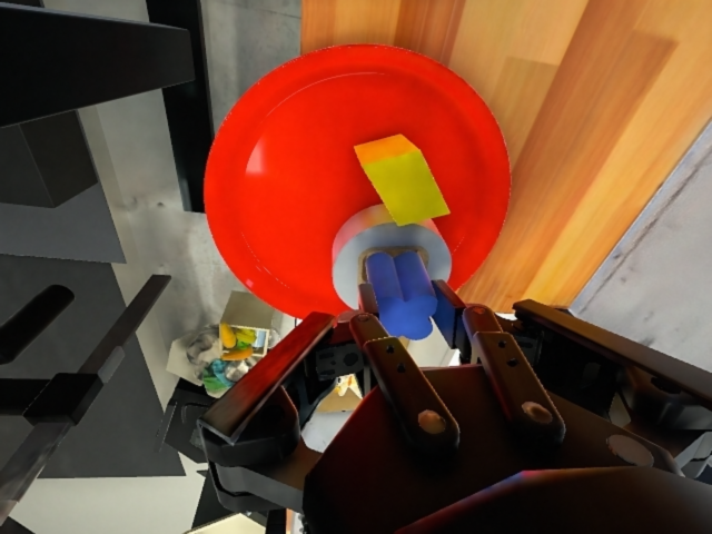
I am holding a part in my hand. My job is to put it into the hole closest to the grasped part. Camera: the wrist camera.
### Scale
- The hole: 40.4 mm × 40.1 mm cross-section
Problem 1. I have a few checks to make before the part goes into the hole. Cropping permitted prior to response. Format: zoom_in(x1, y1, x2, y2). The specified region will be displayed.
zoom_in(330, 210, 460, 340)
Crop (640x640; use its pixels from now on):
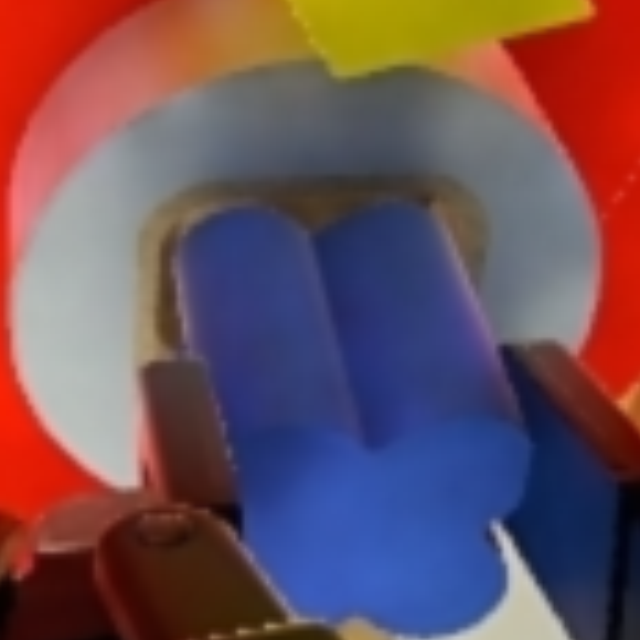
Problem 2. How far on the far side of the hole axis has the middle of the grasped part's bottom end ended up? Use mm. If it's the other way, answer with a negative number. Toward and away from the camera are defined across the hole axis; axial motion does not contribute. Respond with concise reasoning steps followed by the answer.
Leading end at (306, 315), hole at (306, 320)
Gap along the axis ≈ 3.4 mm
Pushed straight in, it lands at (302, 299)
Its miss has a component of 21.5 px toward the camera
Scale that way ≈ 5.84 px/mm
Offset = 21.5 / 5.84 = 3.7 mm
Answer: -3.7
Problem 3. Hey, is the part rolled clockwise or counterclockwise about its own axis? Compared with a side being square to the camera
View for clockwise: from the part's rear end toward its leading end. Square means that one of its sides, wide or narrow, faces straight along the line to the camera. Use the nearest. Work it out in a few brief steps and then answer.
Across its leading end, its midline runs from (171, 319) to (441, 310)
Square to the camera, that would run from (175, 347) to (441, 282)
So it's rolled about 16° clockwise
Answer: clockwise
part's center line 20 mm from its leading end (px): (333, 419)
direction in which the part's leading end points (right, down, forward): [-0.06, -0.61, 0.79]
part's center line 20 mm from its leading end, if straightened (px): (333, 417)
